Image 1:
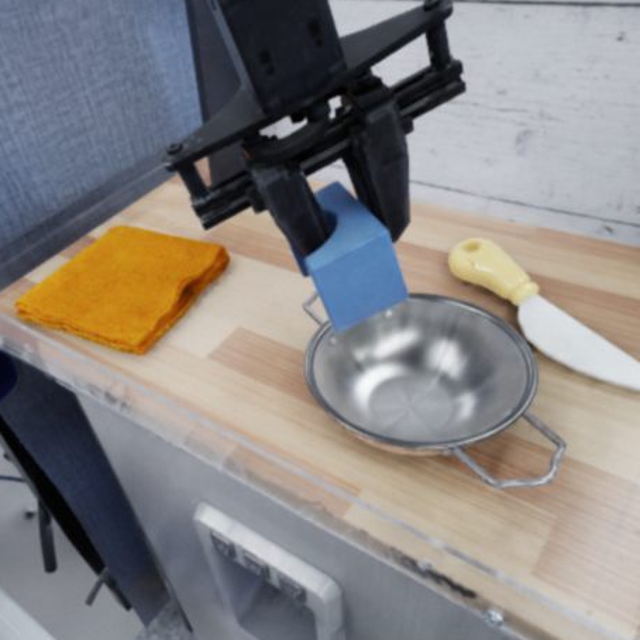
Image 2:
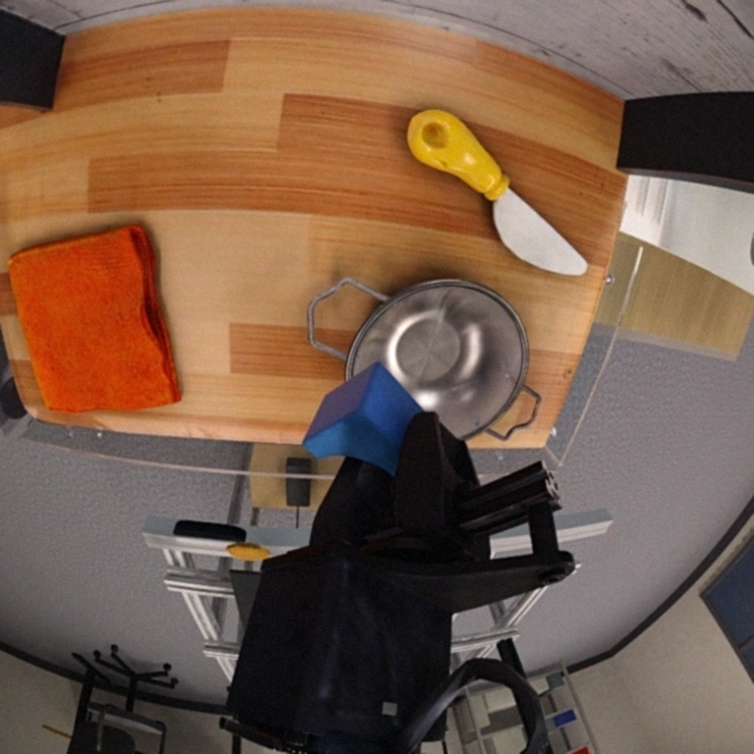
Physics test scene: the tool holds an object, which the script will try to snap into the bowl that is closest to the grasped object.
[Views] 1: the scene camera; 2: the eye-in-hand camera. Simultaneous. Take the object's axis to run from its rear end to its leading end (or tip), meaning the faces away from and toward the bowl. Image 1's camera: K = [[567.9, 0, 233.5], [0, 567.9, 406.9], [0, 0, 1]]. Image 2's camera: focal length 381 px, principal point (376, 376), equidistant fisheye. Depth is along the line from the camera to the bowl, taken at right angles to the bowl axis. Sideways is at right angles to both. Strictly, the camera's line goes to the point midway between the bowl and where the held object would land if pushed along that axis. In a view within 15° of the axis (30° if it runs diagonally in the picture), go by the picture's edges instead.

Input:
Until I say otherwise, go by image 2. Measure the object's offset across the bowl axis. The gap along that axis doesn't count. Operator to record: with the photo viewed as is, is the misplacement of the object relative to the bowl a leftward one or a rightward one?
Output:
Leftward
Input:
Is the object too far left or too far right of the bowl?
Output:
left
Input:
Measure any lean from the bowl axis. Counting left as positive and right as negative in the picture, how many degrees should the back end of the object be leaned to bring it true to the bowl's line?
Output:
-18°
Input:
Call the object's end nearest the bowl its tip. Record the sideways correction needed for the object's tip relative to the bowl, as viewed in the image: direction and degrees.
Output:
Left, 18°
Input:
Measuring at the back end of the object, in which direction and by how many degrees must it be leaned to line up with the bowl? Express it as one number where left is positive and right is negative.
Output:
-18°
